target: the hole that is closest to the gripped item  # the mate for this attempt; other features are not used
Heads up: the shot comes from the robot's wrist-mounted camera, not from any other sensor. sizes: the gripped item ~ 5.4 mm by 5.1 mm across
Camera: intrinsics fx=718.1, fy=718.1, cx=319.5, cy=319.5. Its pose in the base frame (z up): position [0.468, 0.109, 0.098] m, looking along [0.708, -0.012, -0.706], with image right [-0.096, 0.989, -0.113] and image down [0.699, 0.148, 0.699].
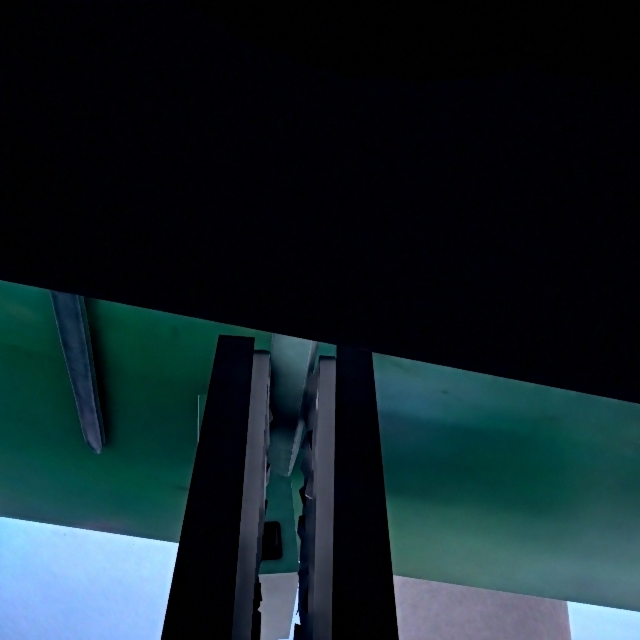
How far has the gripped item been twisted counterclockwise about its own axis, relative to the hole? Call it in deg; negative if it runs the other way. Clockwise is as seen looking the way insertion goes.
-21

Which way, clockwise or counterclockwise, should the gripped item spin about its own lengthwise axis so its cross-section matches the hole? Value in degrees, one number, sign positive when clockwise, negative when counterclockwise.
-21

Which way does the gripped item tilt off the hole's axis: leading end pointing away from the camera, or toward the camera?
Away

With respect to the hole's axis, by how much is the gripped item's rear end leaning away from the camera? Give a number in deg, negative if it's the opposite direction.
-4

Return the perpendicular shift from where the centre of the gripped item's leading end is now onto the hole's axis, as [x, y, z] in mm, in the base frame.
[0.0, -1.6, -0.5]

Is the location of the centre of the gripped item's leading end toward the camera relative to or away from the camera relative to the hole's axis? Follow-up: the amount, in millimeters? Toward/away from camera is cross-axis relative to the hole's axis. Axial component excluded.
Toward, 1 mm

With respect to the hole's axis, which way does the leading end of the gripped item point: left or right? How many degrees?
Left, 1 deg

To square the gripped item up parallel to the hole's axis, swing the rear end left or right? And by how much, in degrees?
Left, 1 deg

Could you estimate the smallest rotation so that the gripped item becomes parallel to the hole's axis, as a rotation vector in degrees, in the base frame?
[0, -4, 2]

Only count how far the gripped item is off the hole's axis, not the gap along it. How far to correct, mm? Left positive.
2 mm

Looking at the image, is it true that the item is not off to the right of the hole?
No

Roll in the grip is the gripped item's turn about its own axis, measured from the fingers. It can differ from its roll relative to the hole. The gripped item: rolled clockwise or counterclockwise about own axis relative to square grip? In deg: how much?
Clockwise, 16 deg

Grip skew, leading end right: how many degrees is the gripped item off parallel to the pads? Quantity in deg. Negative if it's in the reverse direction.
0
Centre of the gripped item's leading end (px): (278, 459)
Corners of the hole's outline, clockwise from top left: (245, 526), (276, 524), (278, 555), (246, 557)
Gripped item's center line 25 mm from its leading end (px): (292, 361)
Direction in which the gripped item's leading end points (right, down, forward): [-0.12, 0.64, 0.76]
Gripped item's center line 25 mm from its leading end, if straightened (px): (289, 350)
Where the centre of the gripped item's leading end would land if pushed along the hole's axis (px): (270, 544)
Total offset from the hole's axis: 2 mm
